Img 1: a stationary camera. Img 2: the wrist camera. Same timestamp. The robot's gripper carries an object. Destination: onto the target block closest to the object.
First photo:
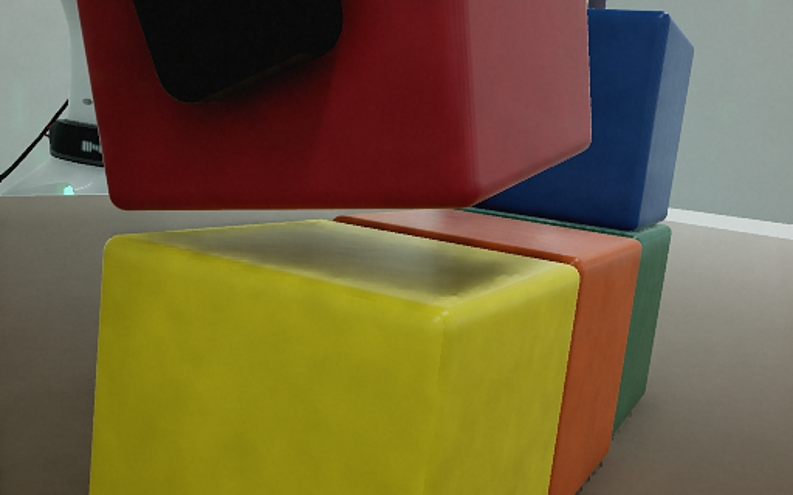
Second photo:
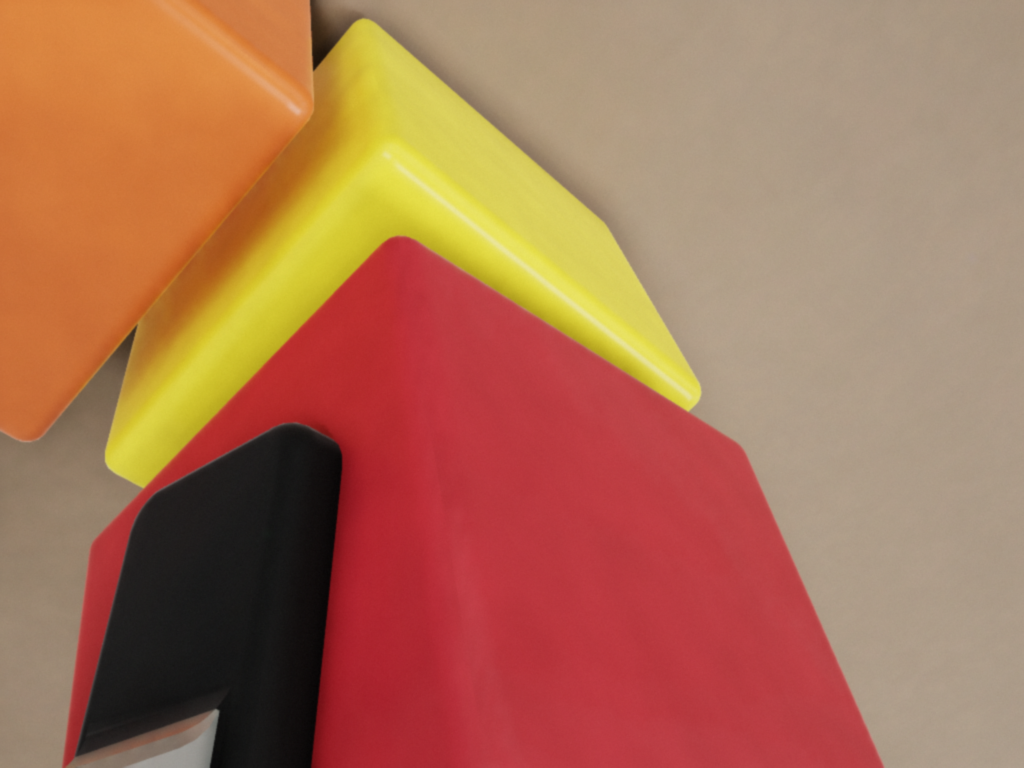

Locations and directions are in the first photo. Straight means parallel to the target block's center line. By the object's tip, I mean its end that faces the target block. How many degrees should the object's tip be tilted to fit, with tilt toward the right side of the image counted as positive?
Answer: -12°

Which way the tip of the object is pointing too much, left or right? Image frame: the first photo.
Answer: It points too much to the right.

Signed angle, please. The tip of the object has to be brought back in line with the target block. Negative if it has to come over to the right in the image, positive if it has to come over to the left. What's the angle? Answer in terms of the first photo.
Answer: 12°

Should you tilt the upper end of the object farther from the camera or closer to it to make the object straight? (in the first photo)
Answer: farther
